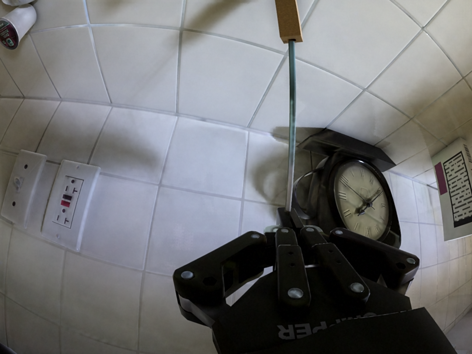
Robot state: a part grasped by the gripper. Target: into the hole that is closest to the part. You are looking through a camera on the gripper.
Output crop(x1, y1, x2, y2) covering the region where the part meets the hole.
crop(230, 30, 330, 130)
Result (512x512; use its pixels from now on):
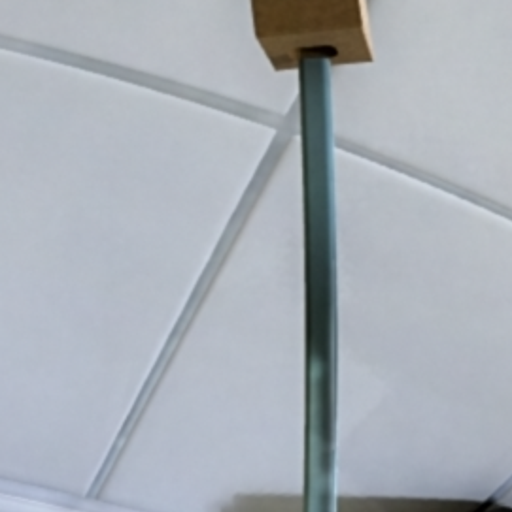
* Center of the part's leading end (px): (313, 61)
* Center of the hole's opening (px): (313, 52)
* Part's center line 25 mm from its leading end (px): (319, 226)
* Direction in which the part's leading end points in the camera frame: [0.00, -0.97, -0.24]
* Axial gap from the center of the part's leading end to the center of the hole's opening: 1.4 mm
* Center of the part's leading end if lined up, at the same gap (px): (314, 61)
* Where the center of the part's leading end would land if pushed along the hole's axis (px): (312, 52)

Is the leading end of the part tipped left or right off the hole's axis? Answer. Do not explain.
Right

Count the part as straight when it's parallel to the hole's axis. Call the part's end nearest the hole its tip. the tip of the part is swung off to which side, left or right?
right
